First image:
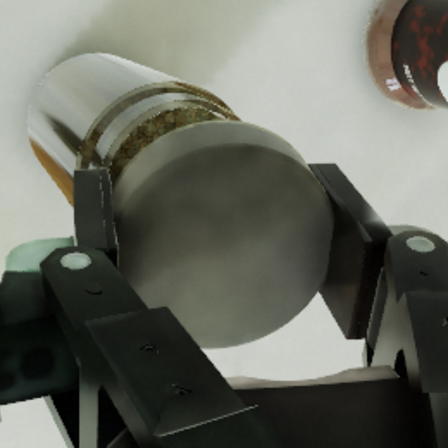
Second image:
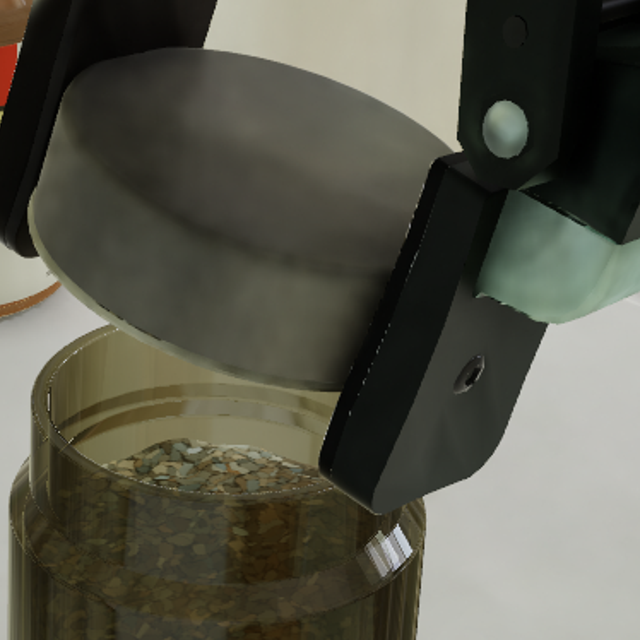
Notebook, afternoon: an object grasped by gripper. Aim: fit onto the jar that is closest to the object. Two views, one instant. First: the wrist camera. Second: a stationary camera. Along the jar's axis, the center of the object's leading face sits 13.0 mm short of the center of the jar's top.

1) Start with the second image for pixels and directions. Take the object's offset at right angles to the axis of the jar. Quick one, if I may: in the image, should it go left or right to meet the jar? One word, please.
left
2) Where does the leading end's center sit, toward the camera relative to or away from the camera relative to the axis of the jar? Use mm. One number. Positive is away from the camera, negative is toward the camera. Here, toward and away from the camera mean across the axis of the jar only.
+4.2
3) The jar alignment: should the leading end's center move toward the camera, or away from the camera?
toward
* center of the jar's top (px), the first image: (184, 188)
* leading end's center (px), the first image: (213, 223)
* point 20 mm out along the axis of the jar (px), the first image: (219, 214)
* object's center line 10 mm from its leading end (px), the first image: (222, 246)
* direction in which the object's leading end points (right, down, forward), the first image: [0.00, -0.31, 0.95]
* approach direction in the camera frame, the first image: [-0.19, -0.16, 0.97]
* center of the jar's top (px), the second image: (222, 398)
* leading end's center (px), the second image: (244, 267)
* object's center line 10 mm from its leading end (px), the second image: (271, 182)
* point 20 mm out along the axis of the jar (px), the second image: (230, 224)
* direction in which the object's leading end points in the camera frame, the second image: [-0.28, 0.84, 0.47]
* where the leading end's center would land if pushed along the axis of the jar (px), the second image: (238, 378)
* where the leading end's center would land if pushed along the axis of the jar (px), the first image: (191, 206)
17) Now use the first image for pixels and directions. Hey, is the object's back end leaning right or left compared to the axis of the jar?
left
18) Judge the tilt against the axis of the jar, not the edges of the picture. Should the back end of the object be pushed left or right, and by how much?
Right, 10.4°
